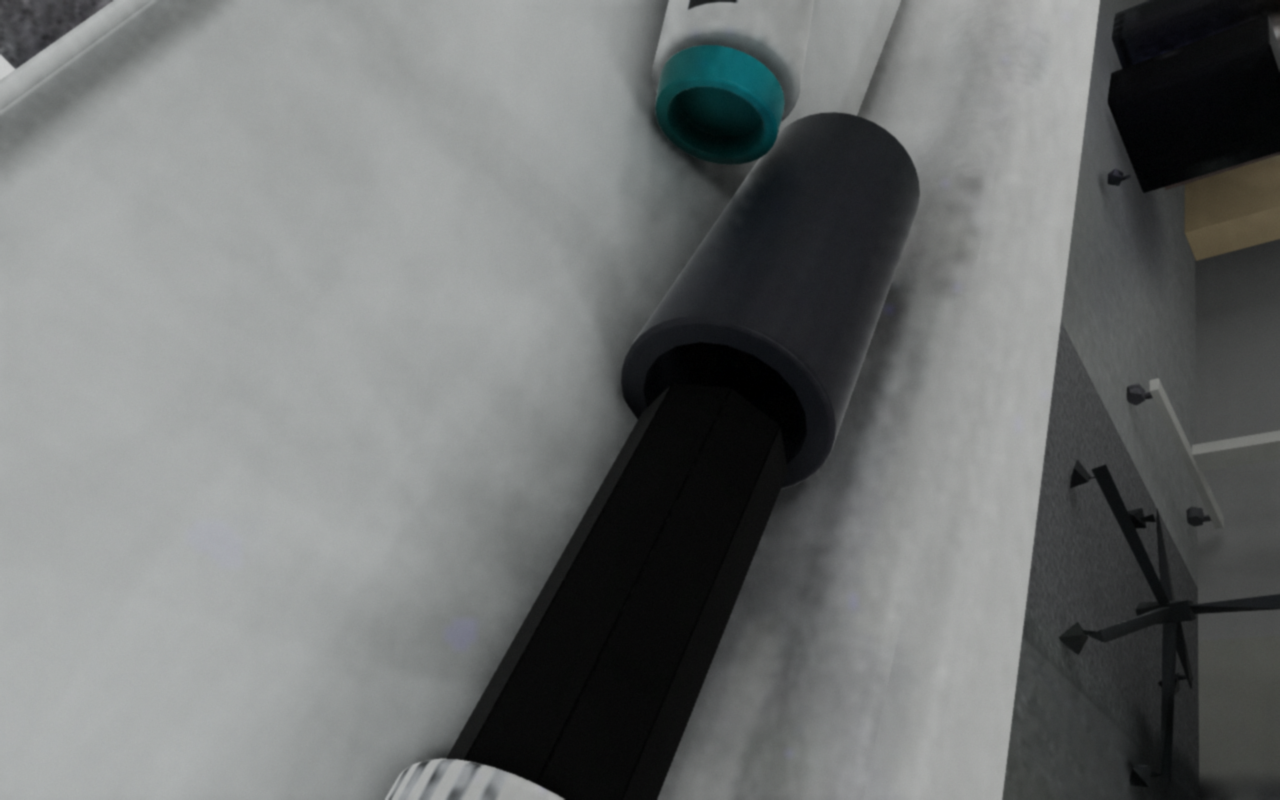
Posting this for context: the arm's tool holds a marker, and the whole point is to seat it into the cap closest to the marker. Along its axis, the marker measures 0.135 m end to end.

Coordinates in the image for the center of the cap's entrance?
(724, 408)
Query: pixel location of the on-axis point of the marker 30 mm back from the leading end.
(575, 728)
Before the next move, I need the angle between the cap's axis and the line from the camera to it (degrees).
46°
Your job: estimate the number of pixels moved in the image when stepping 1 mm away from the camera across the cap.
7.8
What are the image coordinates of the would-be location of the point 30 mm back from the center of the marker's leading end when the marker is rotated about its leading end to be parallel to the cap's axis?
(569, 726)
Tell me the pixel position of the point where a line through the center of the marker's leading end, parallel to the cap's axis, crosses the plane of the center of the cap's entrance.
(724, 422)
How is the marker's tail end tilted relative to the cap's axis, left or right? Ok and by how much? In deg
Right, 1°
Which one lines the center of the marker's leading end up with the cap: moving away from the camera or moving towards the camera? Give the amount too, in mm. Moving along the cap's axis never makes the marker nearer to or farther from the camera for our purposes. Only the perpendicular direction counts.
Towards, 1.6 mm
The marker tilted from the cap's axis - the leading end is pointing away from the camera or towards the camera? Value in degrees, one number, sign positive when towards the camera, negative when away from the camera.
0
